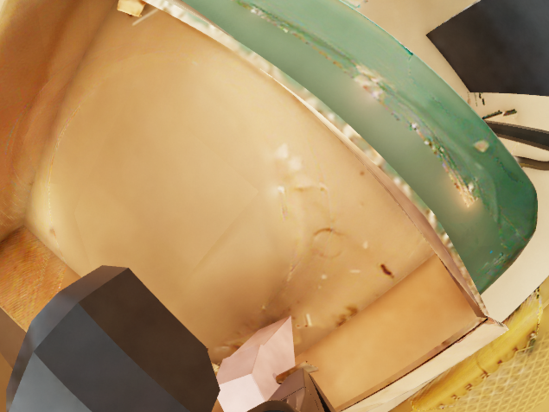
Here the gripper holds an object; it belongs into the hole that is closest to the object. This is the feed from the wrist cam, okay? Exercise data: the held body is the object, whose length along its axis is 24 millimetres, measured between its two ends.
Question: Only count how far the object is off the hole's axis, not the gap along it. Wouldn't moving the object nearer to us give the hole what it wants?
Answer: No
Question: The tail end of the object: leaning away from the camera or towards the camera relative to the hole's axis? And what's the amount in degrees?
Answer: away, 12°
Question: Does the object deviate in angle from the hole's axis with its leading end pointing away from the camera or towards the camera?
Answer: towards
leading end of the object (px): (276, 379)
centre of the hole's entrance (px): (277, 379)
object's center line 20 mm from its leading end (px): (310, 367)
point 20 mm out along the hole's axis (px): (307, 368)
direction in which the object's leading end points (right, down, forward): [-0.89, 0.39, 0.24]
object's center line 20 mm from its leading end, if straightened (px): (307, 368)
